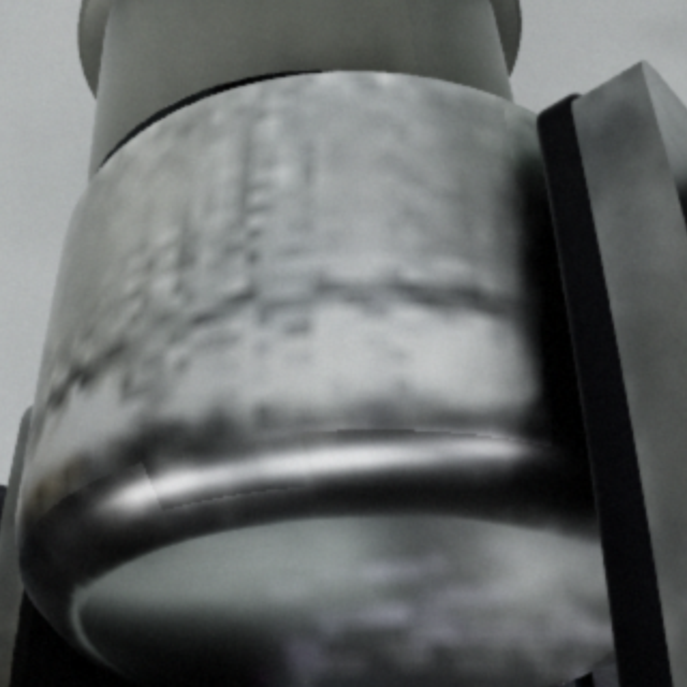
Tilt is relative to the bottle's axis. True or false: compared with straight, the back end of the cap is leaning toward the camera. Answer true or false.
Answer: true

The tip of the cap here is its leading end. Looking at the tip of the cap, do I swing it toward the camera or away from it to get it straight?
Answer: Toward

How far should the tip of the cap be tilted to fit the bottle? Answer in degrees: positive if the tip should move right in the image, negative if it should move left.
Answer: -3°

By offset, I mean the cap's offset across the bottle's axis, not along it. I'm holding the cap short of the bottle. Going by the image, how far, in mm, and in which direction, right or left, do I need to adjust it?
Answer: 3 mm, left
